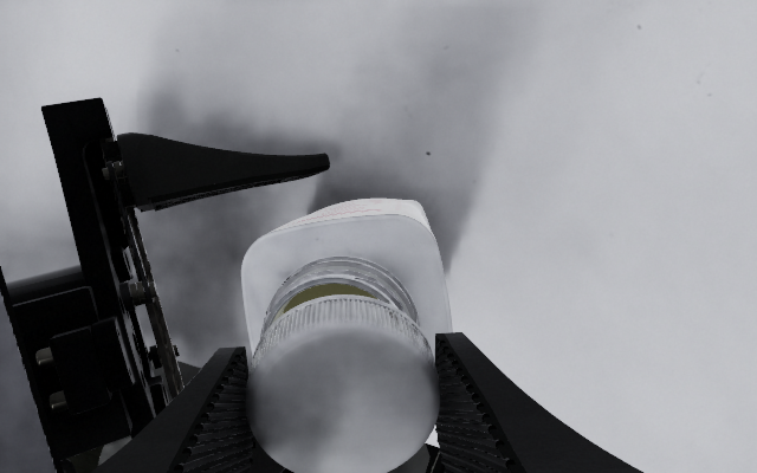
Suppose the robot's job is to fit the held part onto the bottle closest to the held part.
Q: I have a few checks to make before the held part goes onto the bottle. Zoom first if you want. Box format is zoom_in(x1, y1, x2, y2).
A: zoom_in(200, 133, 540, 473)
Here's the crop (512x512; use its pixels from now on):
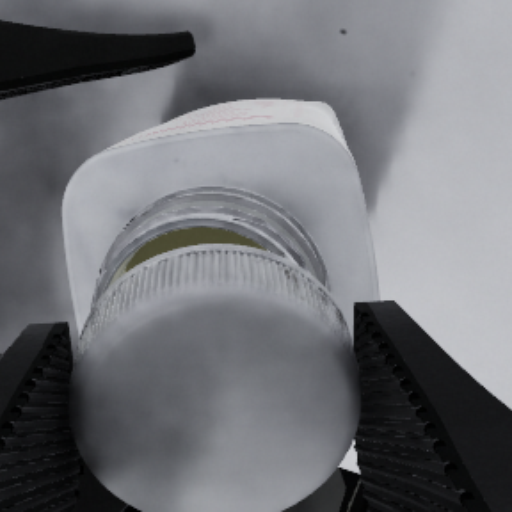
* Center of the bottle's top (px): (202, 330)
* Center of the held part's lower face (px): (216, 366)
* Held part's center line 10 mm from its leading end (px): (217, 410)
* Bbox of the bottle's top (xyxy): [90, 218, 316, 439]
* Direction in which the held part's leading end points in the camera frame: [-0.07, -0.36, 0.93]
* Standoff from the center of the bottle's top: 9 mm
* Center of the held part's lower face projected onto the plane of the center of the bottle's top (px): (222, 345)

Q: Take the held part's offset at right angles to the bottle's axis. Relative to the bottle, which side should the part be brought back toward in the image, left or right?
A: Left

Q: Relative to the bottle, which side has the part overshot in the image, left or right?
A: Right

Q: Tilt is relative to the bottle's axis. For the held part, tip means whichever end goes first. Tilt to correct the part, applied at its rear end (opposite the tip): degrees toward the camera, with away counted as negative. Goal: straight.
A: 12°

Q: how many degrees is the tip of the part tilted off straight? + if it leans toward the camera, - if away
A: +12°

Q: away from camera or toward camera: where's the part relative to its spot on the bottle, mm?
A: away from camera, 1 mm

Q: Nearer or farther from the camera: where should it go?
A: nearer

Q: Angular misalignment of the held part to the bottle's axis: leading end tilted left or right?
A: Left
